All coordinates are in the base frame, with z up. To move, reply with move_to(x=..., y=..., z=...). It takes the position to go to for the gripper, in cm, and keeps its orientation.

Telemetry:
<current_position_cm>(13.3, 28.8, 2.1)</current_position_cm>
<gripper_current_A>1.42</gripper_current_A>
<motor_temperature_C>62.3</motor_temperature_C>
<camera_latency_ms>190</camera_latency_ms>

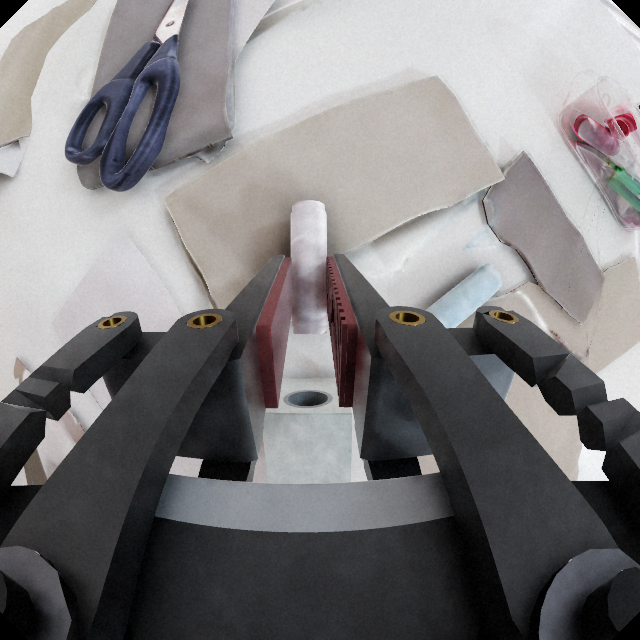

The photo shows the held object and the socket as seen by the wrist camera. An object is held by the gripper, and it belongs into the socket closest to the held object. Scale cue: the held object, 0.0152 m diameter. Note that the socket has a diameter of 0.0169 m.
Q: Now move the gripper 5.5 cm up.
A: move_to(x=13.3, y=28.8, z=7.6)
